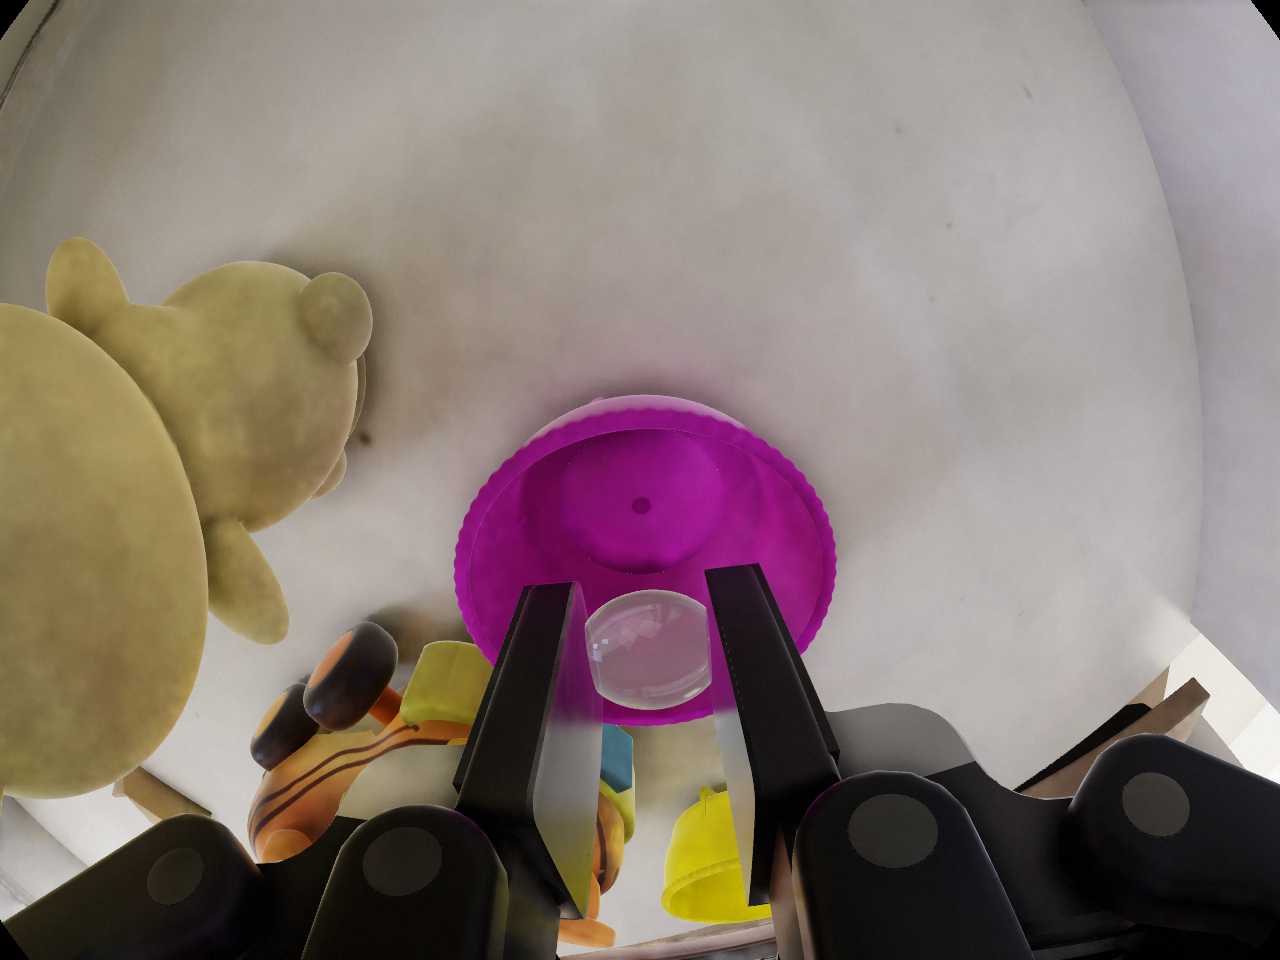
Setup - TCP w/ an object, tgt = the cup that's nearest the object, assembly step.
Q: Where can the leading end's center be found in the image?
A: (651, 641)
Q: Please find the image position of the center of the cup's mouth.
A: (647, 603)
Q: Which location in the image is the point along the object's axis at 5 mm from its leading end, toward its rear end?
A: (651, 664)
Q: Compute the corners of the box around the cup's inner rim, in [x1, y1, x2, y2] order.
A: [469, 430, 823, 720]
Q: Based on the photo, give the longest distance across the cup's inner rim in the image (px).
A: 356
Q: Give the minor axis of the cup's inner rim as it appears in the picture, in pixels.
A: 288
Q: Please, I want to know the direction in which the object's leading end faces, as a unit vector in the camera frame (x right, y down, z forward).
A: [0.00, -0.35, 0.94]
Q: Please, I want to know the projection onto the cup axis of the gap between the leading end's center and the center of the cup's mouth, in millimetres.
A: 8.2
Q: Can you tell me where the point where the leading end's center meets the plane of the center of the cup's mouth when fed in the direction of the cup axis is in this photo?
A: (648, 605)
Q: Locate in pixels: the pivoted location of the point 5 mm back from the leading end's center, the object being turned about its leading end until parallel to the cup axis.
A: (652, 665)
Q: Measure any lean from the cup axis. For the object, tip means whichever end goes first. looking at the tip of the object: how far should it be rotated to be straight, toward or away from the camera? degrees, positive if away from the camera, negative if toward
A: -4°
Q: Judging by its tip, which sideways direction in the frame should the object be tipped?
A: Left
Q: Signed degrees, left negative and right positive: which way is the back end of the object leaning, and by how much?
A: -2°
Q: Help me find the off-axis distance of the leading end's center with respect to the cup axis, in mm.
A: 0.4
